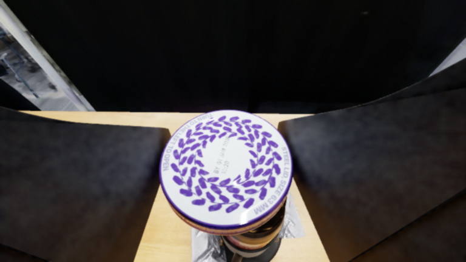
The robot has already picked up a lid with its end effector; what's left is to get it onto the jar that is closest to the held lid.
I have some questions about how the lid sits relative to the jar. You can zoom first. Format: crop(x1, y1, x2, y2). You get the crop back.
crop(60, 22, 300, 262)
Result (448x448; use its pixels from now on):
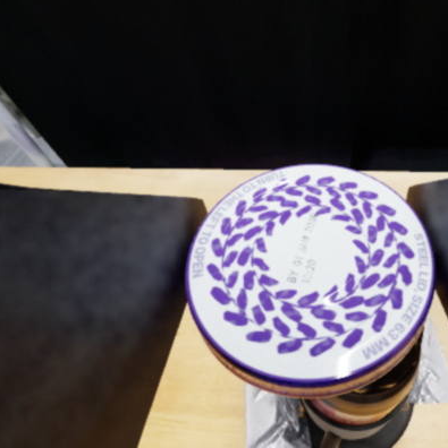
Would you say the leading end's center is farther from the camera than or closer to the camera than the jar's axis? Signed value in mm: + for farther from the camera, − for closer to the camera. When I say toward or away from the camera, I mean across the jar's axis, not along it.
-14.4
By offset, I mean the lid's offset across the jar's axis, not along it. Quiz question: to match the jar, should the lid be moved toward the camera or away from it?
Away from it
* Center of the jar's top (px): (362, 321)
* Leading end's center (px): (311, 265)
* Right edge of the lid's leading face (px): (431, 278)
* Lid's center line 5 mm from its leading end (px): (311, 256)
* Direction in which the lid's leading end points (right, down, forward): [0.01, 0.63, 0.77]
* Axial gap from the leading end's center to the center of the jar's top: 79.5 mm
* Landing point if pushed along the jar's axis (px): (317, 345)
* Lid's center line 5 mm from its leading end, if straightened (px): (311, 256)
